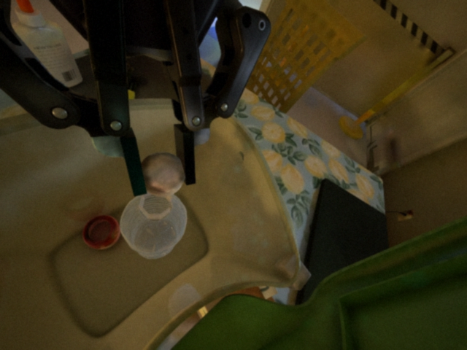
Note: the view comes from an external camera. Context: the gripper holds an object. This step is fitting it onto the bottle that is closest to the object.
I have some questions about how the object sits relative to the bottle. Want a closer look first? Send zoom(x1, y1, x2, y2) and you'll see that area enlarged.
zoom(120, 150, 220, 250)
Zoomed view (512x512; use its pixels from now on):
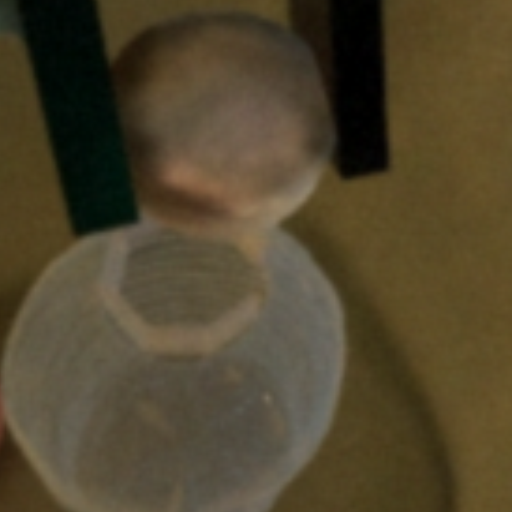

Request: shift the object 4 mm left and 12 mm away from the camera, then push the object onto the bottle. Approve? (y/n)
No. That move goes the wrong way. Tilt the object's top 6 degrees away from the camera, pivoting on its bottom. Shift the object 4 mm left and 12 mm towards the camera. Then push it straight on.

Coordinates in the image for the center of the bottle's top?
(187,264)

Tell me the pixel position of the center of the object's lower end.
(219,141)

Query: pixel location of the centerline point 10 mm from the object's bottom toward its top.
(223,115)

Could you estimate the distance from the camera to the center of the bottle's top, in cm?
14.9 cm

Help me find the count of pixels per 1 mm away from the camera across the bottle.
6.5

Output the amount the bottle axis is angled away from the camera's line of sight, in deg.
19 degrees

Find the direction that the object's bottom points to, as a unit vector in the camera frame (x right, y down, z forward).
[-0.39, 0.35, 0.85]

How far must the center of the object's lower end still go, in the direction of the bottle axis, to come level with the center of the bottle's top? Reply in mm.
17 mm

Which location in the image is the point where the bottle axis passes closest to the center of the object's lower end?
(186,223)

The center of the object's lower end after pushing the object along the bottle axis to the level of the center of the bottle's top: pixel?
(217,188)
